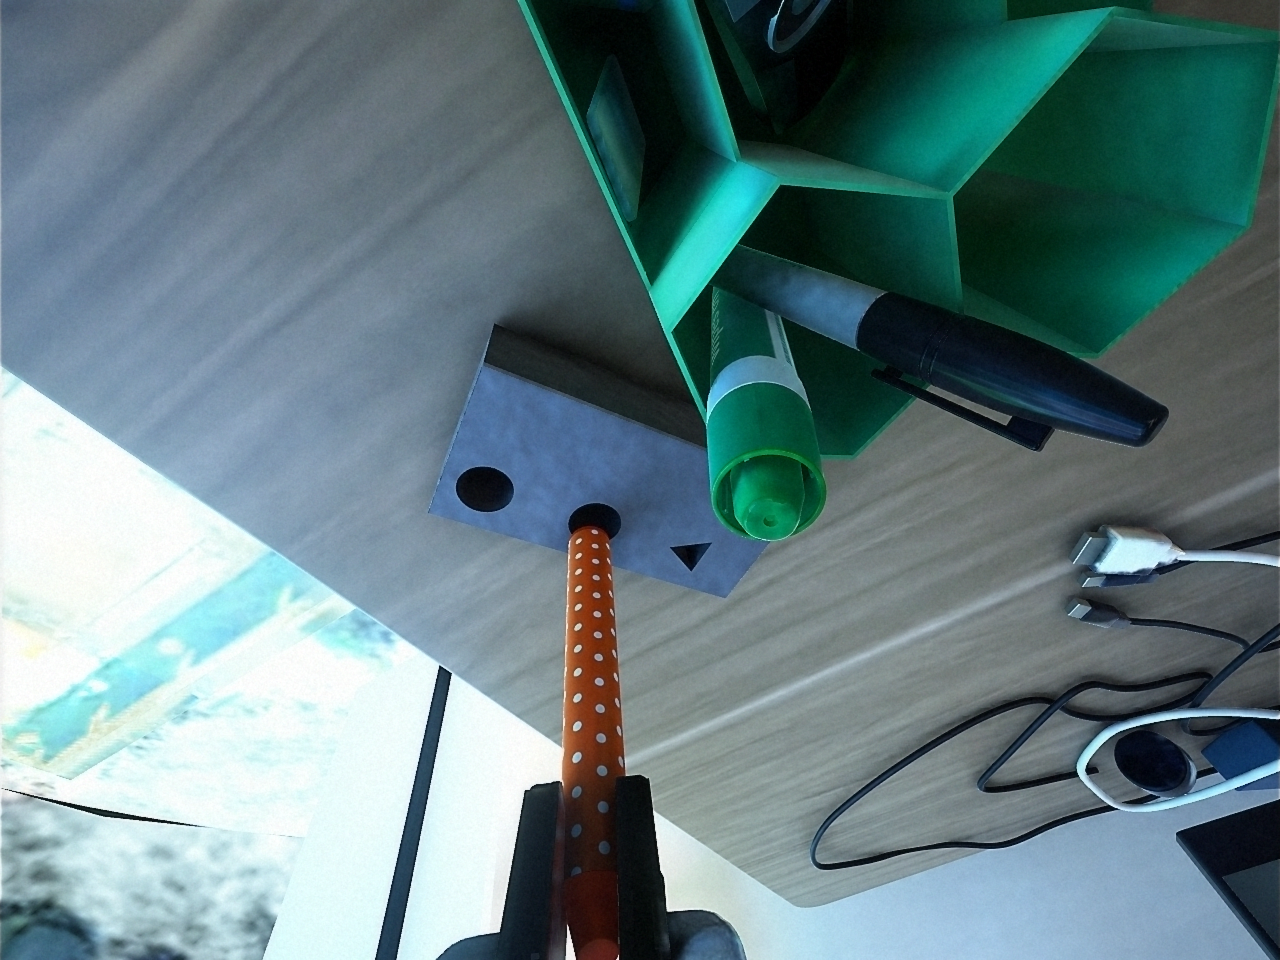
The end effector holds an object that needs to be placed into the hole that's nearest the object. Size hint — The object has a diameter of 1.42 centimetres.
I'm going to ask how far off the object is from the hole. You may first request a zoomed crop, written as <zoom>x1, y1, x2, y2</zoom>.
<zoom>480, 470, 660, 650</zoom>
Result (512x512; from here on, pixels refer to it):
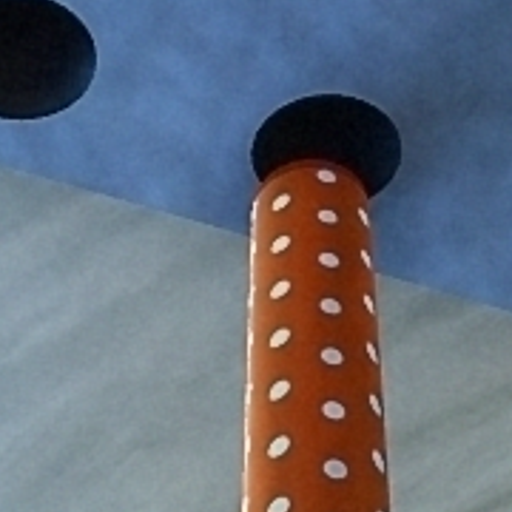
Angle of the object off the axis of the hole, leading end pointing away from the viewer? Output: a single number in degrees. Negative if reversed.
4
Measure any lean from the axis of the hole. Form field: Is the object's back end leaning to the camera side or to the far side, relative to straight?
The back end leans 4° to the camera side.
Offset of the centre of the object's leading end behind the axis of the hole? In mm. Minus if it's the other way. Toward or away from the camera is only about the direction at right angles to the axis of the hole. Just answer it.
5
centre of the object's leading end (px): (311, 202)
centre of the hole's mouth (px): (326, 153)
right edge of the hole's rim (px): (401, 149)
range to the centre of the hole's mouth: 20.0 cm
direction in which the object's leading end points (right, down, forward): [-0.08, -0.53, 0.85]
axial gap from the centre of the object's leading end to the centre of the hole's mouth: 3 mm
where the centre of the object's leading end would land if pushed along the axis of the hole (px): (310, 185)
